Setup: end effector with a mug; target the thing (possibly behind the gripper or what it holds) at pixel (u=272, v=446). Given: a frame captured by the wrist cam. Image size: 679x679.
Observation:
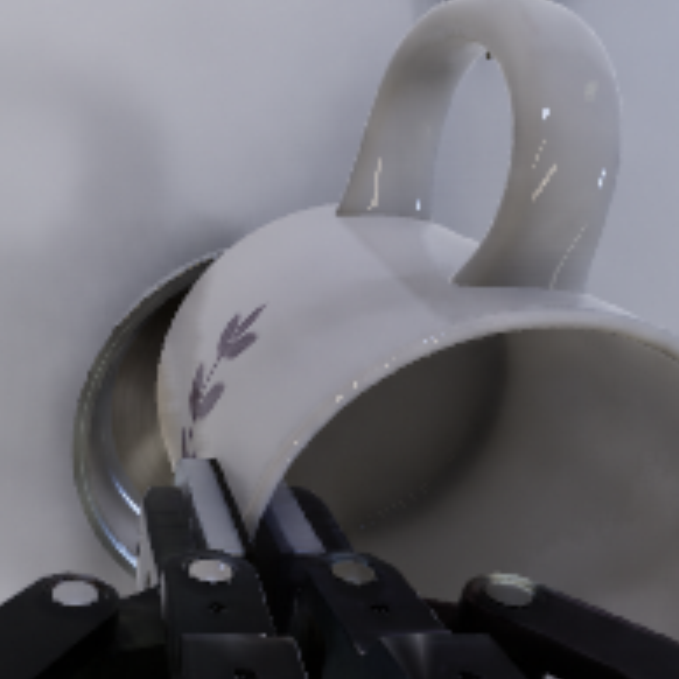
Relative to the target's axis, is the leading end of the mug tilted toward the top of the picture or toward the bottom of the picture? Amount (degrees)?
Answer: 0.5° down
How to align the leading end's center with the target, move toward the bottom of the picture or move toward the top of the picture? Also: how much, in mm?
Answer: 16.3 mm down
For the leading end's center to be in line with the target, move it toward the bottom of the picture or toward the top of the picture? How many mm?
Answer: 16.3 mm down
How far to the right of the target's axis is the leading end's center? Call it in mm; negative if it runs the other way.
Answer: 11.6
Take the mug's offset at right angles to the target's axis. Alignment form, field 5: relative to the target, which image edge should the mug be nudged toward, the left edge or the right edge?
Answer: Left edge
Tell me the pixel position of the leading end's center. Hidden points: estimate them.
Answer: [328, 383]
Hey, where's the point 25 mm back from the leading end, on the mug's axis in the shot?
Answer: [359, 418]
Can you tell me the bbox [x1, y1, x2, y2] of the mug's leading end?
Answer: [156, 203, 501, 536]
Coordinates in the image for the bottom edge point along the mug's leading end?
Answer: [307, 537]
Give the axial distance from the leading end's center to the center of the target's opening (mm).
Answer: 0.5
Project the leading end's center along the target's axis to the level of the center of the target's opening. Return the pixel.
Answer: [327, 382]
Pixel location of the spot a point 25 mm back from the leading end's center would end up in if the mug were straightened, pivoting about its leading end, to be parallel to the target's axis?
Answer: [358, 419]
